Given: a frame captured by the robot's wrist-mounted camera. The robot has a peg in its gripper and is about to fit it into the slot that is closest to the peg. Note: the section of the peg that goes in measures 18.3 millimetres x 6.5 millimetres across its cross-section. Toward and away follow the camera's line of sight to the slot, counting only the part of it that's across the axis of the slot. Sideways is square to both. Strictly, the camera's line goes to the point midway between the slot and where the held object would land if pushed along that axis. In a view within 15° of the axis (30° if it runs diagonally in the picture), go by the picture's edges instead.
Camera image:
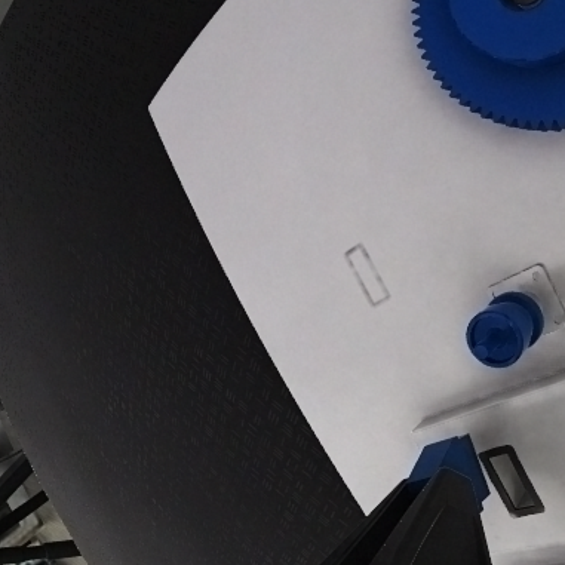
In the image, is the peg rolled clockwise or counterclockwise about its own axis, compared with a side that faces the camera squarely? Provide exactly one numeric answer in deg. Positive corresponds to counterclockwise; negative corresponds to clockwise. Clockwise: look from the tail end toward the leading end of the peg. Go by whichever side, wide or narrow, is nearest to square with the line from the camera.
-19
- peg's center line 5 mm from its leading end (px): [462, 472]

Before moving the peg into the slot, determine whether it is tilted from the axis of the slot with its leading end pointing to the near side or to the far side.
far side

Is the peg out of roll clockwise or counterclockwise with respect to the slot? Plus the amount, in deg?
clockwise, 2°

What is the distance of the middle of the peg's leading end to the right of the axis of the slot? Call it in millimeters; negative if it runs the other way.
-12.5
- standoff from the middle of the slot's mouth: 7.4 mm
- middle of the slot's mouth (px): [511, 482]
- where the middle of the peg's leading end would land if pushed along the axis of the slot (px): [480, 453]
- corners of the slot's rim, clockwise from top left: [486, 458], [507, 452], [536, 506], [514, 510]

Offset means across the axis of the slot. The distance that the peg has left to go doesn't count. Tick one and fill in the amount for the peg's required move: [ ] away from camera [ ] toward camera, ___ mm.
Away from camera, 2.8 mm

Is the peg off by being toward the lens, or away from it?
Toward the lens, 2.8 mm.
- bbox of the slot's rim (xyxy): [486, 452, 536, 510]
